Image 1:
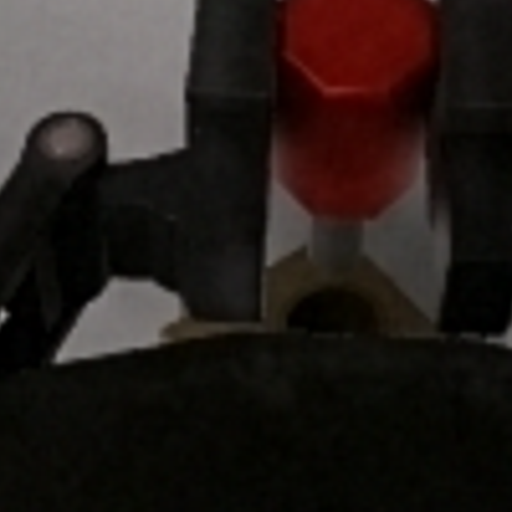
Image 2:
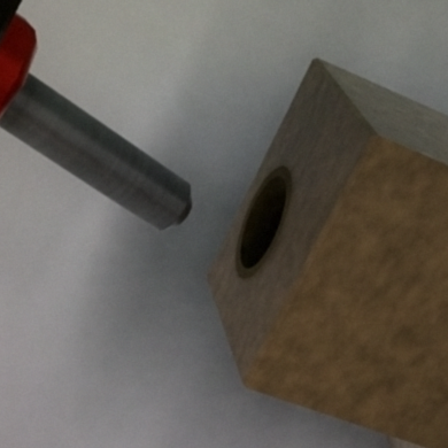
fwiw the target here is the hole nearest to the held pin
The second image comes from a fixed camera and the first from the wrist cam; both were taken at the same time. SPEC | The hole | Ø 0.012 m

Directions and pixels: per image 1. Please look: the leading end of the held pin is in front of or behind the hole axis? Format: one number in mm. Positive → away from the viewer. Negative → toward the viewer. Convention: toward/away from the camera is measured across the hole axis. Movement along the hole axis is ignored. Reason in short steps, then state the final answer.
Image 1: leading end at (334, 254), hole at (332, 324)
Image 2: leading end at (182, 212), hole at (262, 222)
Let g be the gap along the axis, d the offset away from image 1's camera, and s the offset to the right in image 1
s ≈ 0.7 mm
In image 1 it looks 9.0 mm out along the axis: 0.58 g + 0.82 d = 9.0
In image 2 it looks 9.7 mm out along the axis: 0.95 g + 0.25 d + 0.2 s = 9.7
Solving: g = 8.8 mm, d = 4.7 mm
=> 4.7
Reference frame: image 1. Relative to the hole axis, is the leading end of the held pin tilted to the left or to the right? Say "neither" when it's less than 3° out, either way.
Left
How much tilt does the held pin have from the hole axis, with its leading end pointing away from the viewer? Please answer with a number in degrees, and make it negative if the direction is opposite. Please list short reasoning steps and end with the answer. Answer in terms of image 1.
If it were straight, the held pin would be seen about 38° from end-on
It's seen about 23° from end-on
Its rear end leans 38 - 23 = 15° toward the viewer, so its leading end points away from the viewer
=> 15
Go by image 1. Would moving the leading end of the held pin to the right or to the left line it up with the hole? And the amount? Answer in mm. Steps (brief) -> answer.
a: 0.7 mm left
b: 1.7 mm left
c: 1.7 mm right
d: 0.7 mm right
Leading end at (334, 254), hole at (332, 324)
Gap along the axis ≈ 8.8 mm
Pushed straight in, it lands at (336, 295)
Its miss has a component of 5.0 px to the right
Scale that way ≈ 7.62 px/mm
Offset = 5.0 / 7.62 = 0.7 mm
=> a
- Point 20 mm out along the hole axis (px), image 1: (327, 228)
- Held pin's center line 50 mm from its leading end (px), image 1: (356, 51)
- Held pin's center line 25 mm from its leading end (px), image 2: (14, 100)
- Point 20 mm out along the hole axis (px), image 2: (111, 164)
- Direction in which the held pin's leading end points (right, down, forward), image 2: [0.72, 0.46, 0.51]
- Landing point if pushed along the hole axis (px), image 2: (245, 236)
